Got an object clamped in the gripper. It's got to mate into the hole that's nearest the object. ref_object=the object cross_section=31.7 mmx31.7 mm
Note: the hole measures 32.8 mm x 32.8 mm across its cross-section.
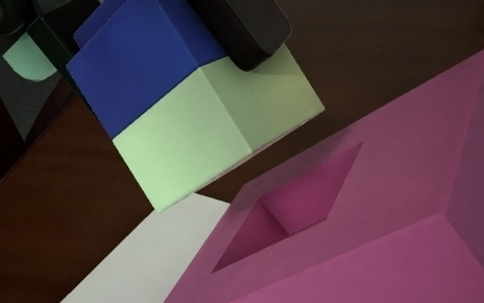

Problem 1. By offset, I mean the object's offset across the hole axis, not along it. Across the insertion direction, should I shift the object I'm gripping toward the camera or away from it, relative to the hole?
I should shift it toward the camera.

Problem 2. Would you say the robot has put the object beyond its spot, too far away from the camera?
Yes

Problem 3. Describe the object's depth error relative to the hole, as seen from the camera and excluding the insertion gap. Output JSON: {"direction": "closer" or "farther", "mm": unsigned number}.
{"direction": "farther", "mm": 2.4}

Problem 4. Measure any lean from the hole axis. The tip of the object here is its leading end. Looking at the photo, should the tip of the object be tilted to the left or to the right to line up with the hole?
To the right.

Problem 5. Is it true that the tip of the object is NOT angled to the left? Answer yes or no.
no

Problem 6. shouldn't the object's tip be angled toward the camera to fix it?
no

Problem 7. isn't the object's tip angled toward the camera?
yes

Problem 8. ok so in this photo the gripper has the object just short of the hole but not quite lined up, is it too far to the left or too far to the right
too far to the left
